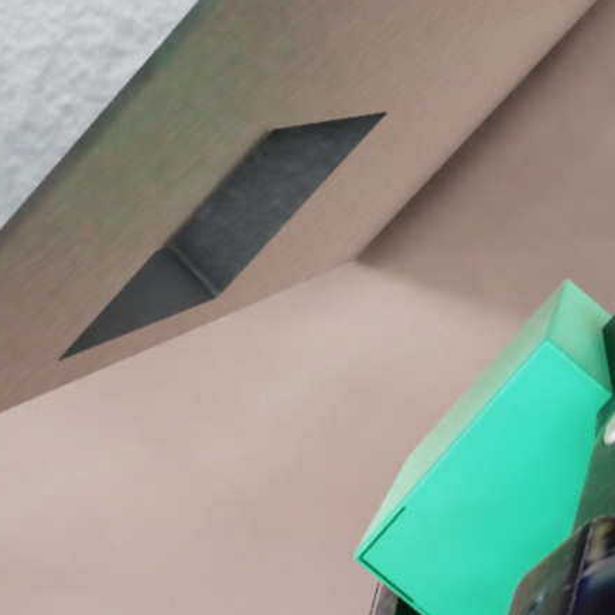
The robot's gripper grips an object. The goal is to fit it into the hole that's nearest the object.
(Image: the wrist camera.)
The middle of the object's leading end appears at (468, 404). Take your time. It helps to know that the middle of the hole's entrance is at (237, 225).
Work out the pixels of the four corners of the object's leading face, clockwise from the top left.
(566, 276), (546, 337), (350, 558), (407, 457)
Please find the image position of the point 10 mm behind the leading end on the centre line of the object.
(527, 453)
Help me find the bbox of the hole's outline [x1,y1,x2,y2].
[56, 111, 388, 361]
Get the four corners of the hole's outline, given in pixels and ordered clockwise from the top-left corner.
(263, 130), (388, 111), (217, 297), (56, 361)
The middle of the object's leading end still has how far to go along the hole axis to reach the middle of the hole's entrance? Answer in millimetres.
37.1 mm
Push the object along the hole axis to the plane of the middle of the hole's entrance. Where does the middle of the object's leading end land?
(271, 202)
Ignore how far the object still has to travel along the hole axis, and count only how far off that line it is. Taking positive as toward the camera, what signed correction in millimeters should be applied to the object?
+3.1 mm
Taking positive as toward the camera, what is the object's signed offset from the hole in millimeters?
-3.1 mm
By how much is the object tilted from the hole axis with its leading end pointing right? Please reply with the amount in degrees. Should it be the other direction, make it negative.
-5
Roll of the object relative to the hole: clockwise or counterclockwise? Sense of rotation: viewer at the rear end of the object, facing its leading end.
clockwise
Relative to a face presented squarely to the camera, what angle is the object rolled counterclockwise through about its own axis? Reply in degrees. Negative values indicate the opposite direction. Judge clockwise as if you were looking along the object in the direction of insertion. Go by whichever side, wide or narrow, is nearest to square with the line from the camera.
18
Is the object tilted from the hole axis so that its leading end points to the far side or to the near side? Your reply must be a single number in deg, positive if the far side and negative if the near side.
-6
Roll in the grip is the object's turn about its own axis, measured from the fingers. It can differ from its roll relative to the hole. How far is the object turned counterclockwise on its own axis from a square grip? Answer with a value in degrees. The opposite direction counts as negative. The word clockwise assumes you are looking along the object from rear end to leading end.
-5
